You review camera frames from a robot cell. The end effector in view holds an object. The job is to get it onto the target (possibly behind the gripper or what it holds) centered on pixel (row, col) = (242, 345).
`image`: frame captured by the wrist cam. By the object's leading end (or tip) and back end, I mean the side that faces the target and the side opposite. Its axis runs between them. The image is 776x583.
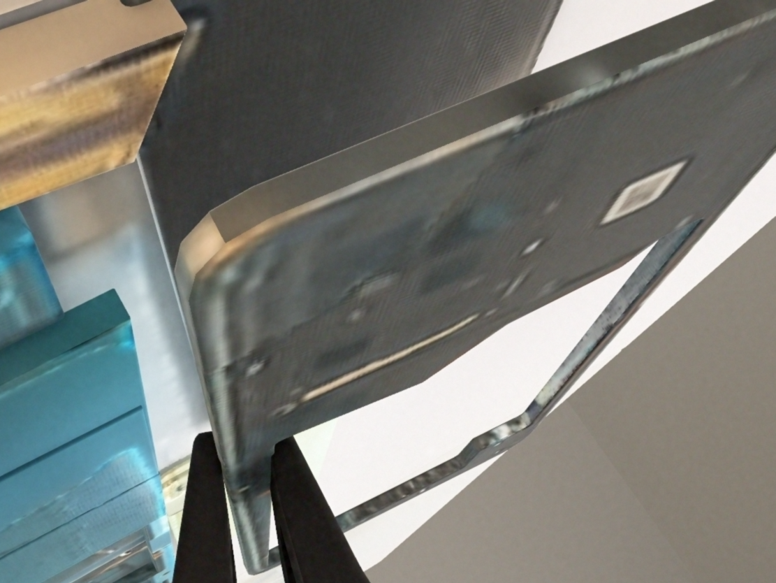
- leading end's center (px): (439, 382)
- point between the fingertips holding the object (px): (241, 442)

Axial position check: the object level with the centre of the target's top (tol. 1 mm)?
no
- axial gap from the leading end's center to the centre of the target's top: 33.5 mm
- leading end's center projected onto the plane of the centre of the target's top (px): (342, 237)

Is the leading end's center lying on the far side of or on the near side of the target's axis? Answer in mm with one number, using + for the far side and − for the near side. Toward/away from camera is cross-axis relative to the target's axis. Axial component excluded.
-2.9

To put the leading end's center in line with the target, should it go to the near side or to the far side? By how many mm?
far side, 2.9 mm

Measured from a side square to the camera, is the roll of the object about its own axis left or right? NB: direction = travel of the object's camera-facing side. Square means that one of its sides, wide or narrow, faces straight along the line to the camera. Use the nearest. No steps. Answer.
right

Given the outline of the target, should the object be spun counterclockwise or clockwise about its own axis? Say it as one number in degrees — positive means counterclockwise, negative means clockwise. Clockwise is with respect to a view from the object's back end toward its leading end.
0.5

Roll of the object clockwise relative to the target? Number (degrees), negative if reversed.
0.5

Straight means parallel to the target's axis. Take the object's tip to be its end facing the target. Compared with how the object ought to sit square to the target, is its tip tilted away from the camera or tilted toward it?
Away from the camera

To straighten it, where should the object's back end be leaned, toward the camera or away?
It should be leaned away from the camera.

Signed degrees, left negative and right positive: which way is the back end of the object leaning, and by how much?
-2.9°
